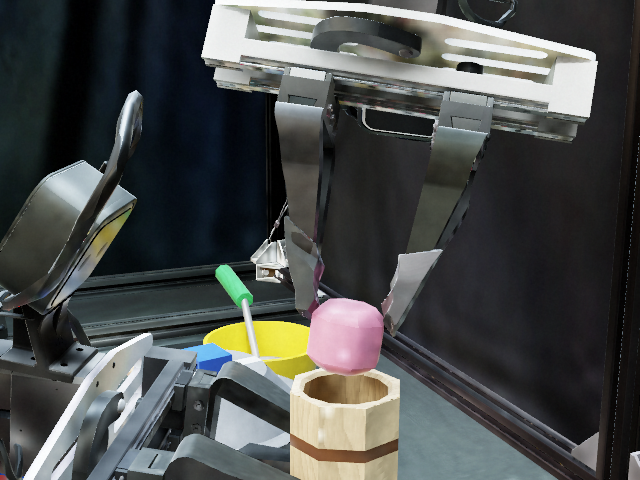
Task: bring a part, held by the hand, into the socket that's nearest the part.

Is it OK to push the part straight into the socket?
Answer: Not yet. Tilt the part's top 8° left and 3° closer to the camera, pivoting on its leading end. Then slide it straight in.

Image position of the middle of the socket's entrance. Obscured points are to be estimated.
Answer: (346, 385)

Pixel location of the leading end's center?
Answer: (341, 367)

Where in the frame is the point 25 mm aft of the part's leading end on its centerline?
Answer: (351, 305)

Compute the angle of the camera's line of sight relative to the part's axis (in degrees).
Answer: 72°

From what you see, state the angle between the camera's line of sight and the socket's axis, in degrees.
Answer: 68°

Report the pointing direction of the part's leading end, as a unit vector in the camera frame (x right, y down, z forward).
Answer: [-0.15, 0.97, 0.18]

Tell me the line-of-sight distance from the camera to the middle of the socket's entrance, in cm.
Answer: 35.0 cm

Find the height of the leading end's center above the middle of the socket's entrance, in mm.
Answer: 8.5 mm

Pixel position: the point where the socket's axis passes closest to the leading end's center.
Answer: (346, 365)

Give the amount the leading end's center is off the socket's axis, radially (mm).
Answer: 2.9 mm

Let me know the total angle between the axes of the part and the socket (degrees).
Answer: 9°
